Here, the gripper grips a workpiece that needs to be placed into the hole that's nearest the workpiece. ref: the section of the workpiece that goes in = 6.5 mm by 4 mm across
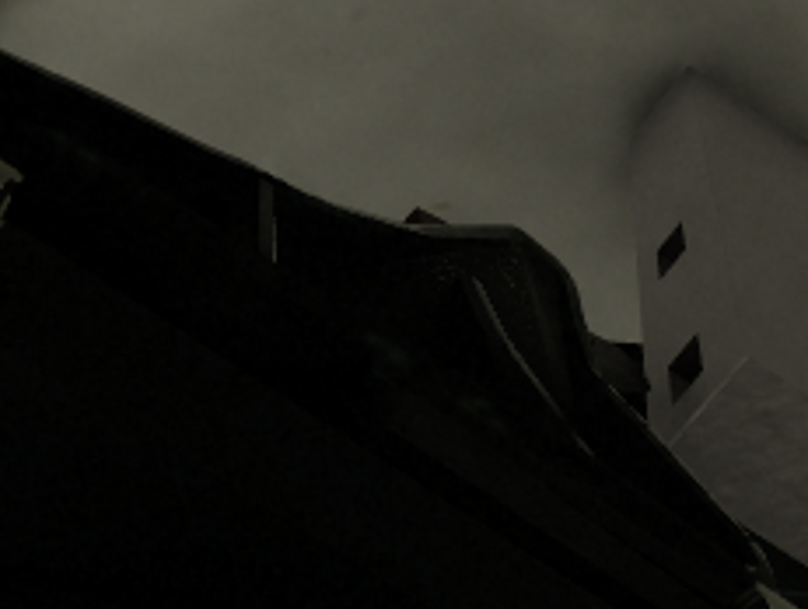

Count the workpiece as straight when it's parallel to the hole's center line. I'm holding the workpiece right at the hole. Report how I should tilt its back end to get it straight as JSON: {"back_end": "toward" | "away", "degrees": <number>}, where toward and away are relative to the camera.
{"back_end": "away", "degrees": 22.5}
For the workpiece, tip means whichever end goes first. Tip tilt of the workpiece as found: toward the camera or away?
As found, the tip is tilted 22.5° away from the camera.
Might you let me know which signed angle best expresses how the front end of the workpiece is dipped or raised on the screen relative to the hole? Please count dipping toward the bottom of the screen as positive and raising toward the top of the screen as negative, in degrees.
-4.7°
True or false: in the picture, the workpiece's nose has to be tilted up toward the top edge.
False
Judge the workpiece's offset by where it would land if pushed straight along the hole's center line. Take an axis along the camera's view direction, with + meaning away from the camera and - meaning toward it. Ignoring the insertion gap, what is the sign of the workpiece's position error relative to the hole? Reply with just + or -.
+
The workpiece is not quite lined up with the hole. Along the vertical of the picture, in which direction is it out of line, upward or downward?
Downward
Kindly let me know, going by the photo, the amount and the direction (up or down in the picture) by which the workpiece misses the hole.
Down, 5.4 mm
